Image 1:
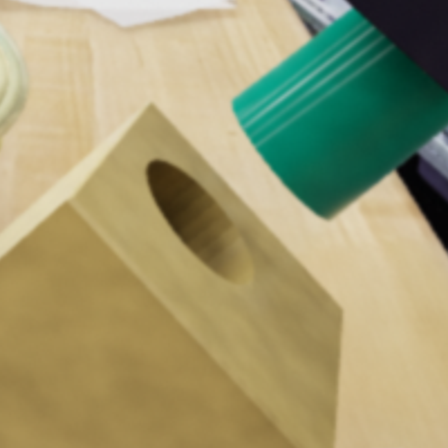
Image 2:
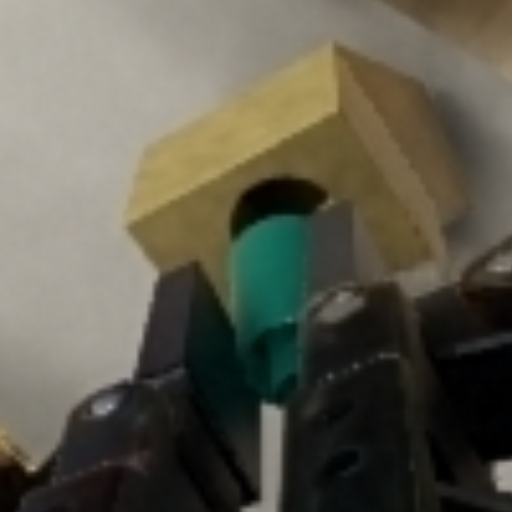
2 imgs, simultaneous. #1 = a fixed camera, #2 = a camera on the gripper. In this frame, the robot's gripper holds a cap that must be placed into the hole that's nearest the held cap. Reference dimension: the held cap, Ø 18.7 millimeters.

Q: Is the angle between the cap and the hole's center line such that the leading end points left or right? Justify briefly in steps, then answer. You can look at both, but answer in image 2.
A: Leading end at (285, 265)
30 mm back along its center line: (298, 365)
If it were straight, that would be at (284, 367)
The difference has a component of 14.1 px right
At about 7.1 px/mm, that's 14.1 / 7.1 = 2.0 mm
Its back end leans asin(2.0 / 30) = 4° that way, so its leading end points left
=> Left

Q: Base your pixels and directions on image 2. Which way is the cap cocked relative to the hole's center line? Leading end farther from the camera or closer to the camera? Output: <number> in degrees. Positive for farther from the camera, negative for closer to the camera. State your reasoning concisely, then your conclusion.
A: If it were straight, the cap would be seen about 30° from end-on
It's seen about 29° from end-on
Its back end leans 30 - 29 = 1° closer to the camera, so its leading end points farther from the camera
=> 1

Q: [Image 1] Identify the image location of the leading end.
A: (281, 159)

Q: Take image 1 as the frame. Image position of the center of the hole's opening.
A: (200, 220)

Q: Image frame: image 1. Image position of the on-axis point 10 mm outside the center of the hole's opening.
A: (260, 172)

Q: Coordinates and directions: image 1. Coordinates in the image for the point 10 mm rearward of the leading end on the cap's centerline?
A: (348, 107)

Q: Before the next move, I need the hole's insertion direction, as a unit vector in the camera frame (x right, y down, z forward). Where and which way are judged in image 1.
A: [-0.69, 0.62, 0.38]

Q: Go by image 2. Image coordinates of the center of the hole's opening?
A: (285, 226)

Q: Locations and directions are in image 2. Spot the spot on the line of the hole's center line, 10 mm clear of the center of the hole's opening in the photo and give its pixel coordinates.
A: (285, 254)

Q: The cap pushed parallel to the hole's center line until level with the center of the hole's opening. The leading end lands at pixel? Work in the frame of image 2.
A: (286, 228)

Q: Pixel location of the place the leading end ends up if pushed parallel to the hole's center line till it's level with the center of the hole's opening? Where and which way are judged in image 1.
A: (202, 223)
